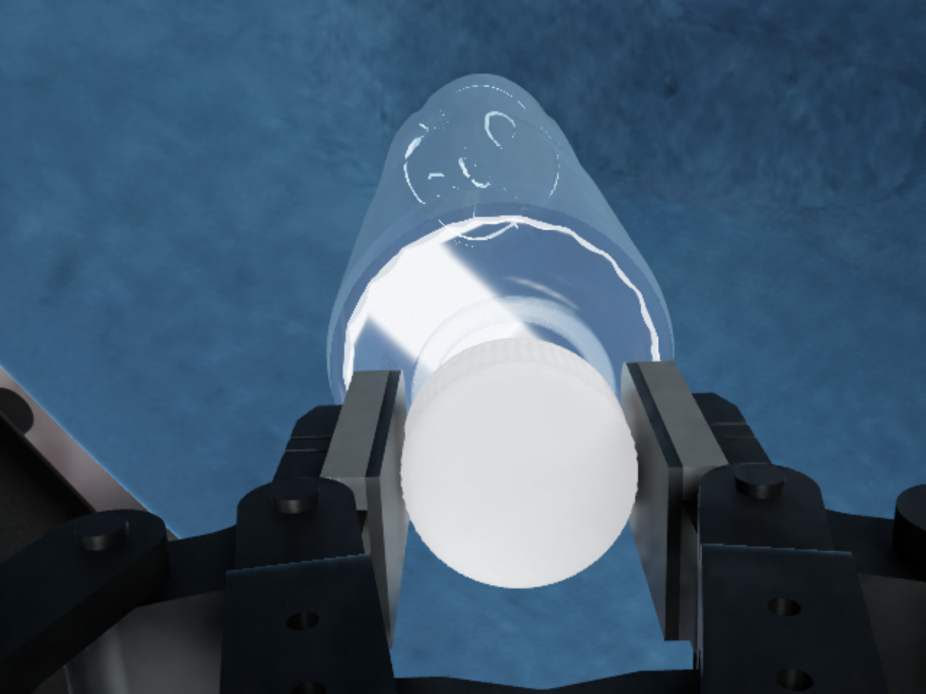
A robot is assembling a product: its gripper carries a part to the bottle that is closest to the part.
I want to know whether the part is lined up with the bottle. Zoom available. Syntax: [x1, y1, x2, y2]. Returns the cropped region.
[350, 160, 810, 620]
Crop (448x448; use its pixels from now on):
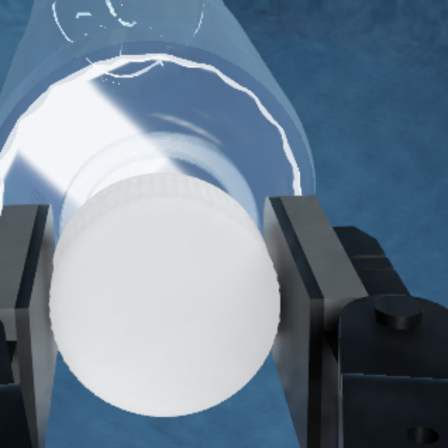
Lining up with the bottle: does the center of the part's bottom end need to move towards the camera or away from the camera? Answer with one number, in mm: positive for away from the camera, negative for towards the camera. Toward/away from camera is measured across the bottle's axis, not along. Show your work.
Leading end at (160, 280), bottle at (159, 234)
Gap along the axis ≈ 12.8 mm
Pushed straight on, it lands at (157, 246)
Its miss has a component of 11.8 px away from the camera
Scale that way ≈ 5.9 px/mm
Offset = 11.8 / 5.9 = 2.0 mm
Answer: -2.0
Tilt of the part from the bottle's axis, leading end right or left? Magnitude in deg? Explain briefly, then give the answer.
Leading end at (160, 280)
10 mm back along its center line: (163, 299)
If it were straight, that would be at (163, 310)
The difference has a component of 1.4 px right
At about 7.3 px/mm, that's 1.4 / 7.3 = 0.2 mm
Its back end leans asin(0.2 / 10) = 1° that way, so its leading end points left
Answer: 1 degree left
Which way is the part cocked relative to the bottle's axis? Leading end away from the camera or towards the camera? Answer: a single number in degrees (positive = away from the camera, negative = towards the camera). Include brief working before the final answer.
If it were straight, the part would be seen about 25° from end-on
It's seen about 16° from end-on
Its back end leans 25 - 16 = 9° towards the camera, so its leading end points away from the camera
Answer: +9
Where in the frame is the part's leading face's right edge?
(269, 269)
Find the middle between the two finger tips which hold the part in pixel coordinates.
(161, 280)
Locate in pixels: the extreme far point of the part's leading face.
(170, 383)
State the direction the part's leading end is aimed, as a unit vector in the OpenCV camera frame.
[0.00, -0.18, 0.98]
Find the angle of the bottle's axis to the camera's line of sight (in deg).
22
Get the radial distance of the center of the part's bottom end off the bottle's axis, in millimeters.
2.1
